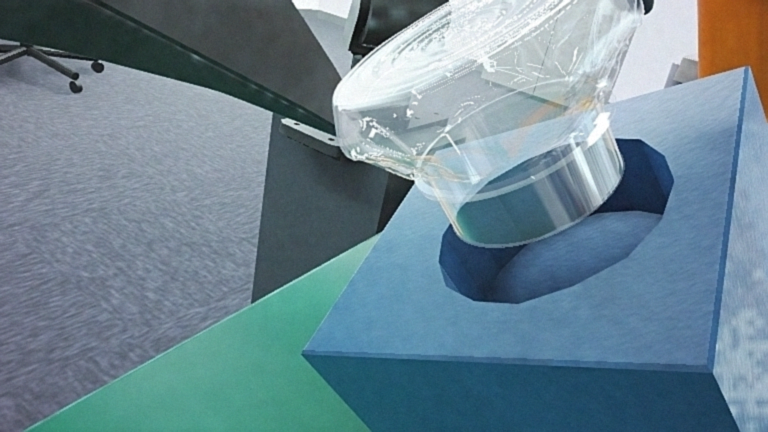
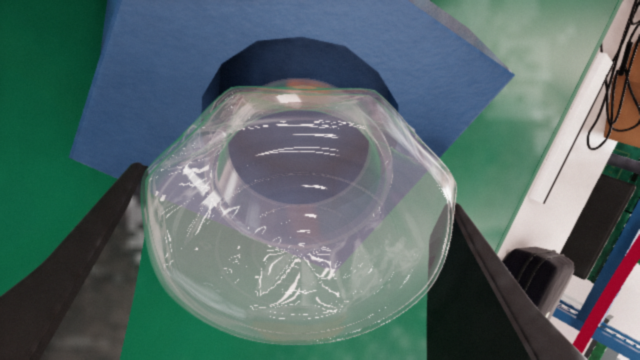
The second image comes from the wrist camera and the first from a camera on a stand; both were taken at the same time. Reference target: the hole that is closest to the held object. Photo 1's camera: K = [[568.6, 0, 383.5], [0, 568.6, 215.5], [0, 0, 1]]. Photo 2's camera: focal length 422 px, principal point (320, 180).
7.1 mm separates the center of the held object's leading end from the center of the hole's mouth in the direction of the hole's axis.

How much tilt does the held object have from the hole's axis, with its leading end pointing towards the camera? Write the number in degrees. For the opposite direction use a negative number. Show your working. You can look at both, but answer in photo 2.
If it were straight, the held object would be seen about 31° from end-on
It's seen about 30° from end-on
Its tail end leans 31 - 30 = 1° towards the camera, so its leading end points away from the camera
Answer: -1

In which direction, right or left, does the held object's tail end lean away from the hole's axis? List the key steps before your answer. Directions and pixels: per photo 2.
Leading end at (299, 149)
30 mm back along its center line: (300, 217)
If it were straight, that would be at (292, 218)
The difference has a component of 8.1 px right
At about 4.5 px/mm, that's 8.1 / 4.5 = 1.8 mm
Its tail end leans asin(1.8 / 30) = 3° that way, so its leading end points left
Answer: right
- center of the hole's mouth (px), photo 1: (544, 212)
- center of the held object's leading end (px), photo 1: (532, 189)
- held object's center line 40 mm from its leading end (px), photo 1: (461, 35)
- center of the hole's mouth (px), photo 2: (299, 136)
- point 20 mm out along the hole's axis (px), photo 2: (295, 175)
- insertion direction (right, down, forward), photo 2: [0.01, -0.57, 0.82]
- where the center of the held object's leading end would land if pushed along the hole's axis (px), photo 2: (300, 136)
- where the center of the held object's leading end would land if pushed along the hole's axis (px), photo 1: (544, 211)

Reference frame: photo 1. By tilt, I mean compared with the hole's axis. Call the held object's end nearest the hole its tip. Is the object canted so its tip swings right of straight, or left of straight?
Left

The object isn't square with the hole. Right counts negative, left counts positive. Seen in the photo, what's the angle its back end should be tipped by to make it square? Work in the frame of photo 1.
4°
